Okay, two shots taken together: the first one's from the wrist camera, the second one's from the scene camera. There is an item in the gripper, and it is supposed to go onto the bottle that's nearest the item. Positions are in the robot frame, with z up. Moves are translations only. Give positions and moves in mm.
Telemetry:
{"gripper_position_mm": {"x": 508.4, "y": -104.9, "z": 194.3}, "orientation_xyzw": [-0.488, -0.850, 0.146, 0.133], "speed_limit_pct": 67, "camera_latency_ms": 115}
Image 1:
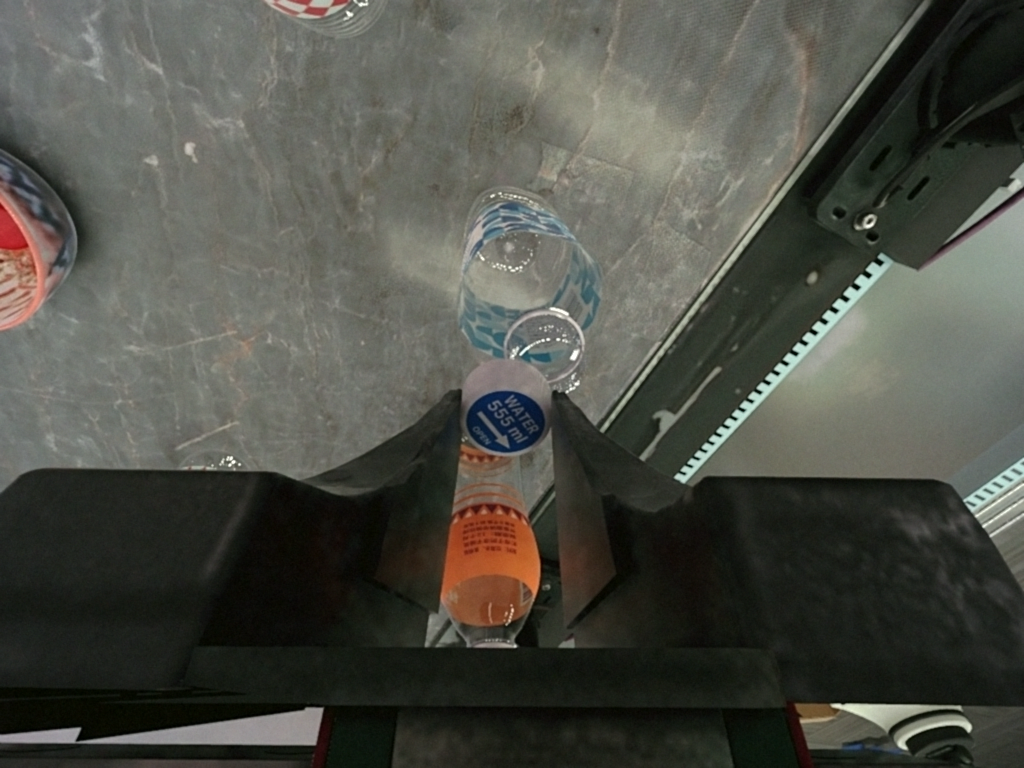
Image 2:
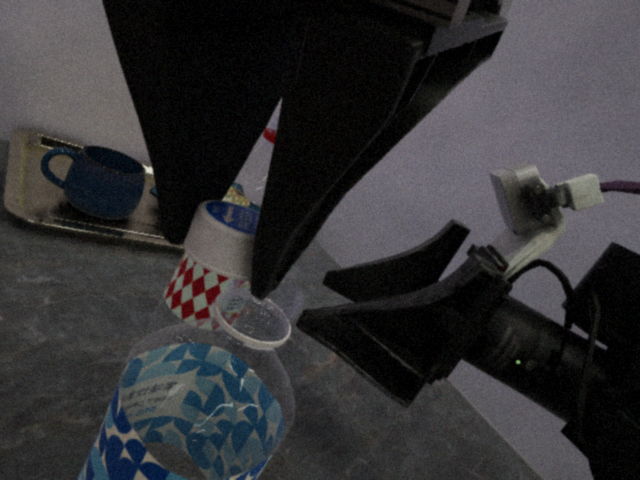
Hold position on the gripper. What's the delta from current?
{"x": 0.0, "y": 0.0, "z": 0.0}
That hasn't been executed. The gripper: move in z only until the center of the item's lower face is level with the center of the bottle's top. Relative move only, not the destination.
{"x": 0.0, "y": 0.0, "z": -2.3}
